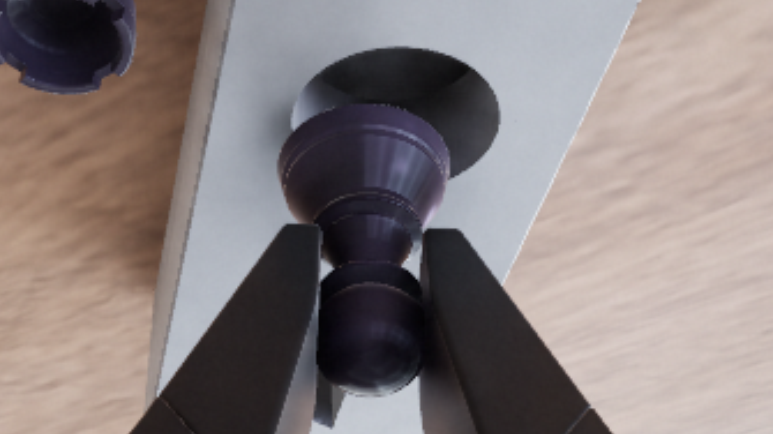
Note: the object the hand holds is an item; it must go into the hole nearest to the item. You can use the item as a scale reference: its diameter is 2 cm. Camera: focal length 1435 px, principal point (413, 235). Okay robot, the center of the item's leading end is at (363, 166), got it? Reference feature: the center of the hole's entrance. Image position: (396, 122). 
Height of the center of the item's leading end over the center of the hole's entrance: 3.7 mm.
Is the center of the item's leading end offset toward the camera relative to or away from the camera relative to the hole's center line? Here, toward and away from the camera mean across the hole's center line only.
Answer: away

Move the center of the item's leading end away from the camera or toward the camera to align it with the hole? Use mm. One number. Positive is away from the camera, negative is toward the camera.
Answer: -3.3
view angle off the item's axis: 44°
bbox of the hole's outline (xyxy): [292, 47, 500, 190]
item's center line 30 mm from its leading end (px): (371, 373)
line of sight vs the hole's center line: 47°

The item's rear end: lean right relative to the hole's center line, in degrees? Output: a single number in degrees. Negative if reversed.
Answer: 0

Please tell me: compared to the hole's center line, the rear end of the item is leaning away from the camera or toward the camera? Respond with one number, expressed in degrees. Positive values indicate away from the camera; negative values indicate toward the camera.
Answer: -4

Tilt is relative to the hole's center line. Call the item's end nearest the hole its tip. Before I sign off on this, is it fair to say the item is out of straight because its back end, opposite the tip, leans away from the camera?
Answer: No
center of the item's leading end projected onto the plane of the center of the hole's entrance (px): (363, 143)
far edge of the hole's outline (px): (398, 190)
